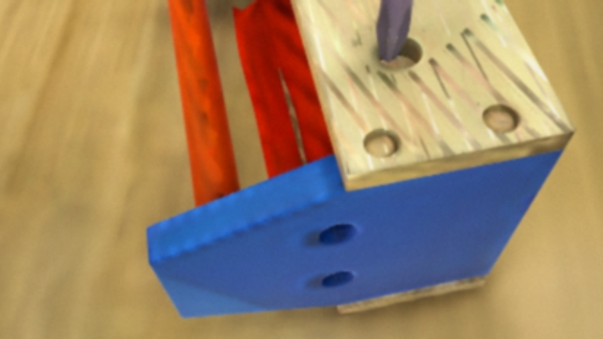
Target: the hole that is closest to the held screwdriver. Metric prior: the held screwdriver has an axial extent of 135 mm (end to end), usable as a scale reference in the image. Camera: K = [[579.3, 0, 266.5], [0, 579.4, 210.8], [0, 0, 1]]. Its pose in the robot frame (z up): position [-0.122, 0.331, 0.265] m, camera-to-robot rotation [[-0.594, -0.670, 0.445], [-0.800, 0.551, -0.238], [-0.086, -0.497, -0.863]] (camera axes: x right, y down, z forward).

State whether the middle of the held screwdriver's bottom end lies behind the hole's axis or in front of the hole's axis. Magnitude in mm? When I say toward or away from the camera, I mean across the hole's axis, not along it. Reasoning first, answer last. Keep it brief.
Bottom at [387, 58], hole at [399, 52]
Gap along the axis ≈ 2.8 mm
Pushed straight in, it lands at [387, 64]
Its miss has a component of 13.9 px toward the viewer
Scale that way ≈ 2.22 px/mm
Offset = 13.9 / 2.22 = 6.3 mm
So: 6.3 mm in front
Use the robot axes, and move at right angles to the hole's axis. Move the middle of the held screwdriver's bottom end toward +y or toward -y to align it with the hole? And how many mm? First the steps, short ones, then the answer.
Move to the right ≈ 3.6 mm, along [-0.75, -0.66, 0.00]
Move away from the viewer ≈ 6.3 mm, along [0.66, -0.75, 0.00]
y: 3.6 × -0.66 + 6.3 × -0.75 = -7.1 mm
So: 7.1 mm -y
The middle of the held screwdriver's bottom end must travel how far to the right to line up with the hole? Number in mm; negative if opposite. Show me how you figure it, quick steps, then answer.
Bottom at [387, 58], hole at [399, 52]
Gap along the axis ≈ 2.8 mm
Pushed straight in, it lands at [387, 64]
Its miss has a component of 11.0 px to the left
Scale that way ≈ 3.05 px/mm
Offset = 11.0 / 3.05 = 3.6 mm
So: +3.6
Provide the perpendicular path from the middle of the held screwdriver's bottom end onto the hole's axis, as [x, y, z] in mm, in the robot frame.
[1.4, -7.1, 0.0]
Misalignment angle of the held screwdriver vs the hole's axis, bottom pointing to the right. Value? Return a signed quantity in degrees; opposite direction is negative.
-1
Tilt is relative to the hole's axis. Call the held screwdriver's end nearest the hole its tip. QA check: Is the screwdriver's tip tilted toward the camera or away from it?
The tip is tilted 4° toward the camera.
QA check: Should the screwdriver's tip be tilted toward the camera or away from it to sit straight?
The tip should be tilted 4° away from the camera.
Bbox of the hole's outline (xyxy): [377, 36, 422, 68]
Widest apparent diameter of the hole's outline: 45 px
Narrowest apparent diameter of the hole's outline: 32 px
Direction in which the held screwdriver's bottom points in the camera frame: [0.05, 0.56, 0.83]
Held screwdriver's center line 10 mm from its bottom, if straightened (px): [390, 35]
